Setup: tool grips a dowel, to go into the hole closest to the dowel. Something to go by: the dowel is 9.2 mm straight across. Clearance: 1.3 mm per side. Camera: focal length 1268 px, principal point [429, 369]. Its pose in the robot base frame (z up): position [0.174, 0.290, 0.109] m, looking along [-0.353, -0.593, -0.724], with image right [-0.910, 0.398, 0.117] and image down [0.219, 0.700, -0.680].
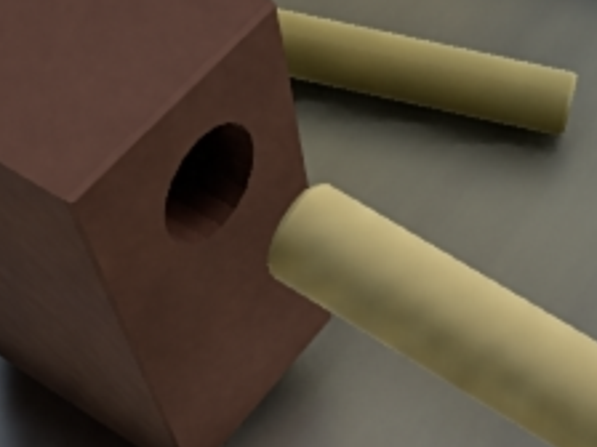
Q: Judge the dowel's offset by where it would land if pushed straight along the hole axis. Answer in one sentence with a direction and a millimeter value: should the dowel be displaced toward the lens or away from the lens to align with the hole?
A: It should be displaced 1.5 mm toward the lens.
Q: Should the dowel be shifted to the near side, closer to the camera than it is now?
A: Yes
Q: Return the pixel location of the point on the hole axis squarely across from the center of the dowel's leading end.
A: [286, 227]
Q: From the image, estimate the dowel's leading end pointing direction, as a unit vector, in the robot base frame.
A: [0.59, -0.80, 0.12]
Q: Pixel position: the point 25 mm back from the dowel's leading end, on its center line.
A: [546, 377]
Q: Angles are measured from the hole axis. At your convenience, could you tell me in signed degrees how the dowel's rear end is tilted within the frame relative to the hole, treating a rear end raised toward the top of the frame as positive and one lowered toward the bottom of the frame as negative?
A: -2°
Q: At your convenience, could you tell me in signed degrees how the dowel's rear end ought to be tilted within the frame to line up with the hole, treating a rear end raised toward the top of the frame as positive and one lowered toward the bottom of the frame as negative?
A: +2°
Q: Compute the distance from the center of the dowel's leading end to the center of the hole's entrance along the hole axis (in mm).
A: 8.4 mm
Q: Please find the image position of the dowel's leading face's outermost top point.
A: [323, 181]
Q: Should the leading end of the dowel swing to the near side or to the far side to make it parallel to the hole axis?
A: Far side
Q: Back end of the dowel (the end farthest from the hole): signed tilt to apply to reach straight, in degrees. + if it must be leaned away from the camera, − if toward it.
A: -8°
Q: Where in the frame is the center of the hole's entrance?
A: [210, 185]
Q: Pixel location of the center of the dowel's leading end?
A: [295, 227]
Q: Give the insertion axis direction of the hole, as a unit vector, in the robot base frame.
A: [0.53, -0.85, 0.00]
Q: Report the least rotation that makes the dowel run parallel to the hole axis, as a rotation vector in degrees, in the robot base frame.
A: [6, 4, -4]
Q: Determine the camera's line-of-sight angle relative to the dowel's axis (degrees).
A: 71°
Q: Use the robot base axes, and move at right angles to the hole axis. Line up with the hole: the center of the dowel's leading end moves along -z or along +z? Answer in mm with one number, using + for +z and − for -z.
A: 0.9
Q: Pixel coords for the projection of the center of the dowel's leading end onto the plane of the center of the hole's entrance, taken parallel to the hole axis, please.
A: [220, 185]
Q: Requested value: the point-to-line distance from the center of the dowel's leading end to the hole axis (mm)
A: 1.5 mm
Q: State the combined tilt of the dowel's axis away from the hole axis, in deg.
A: 8°
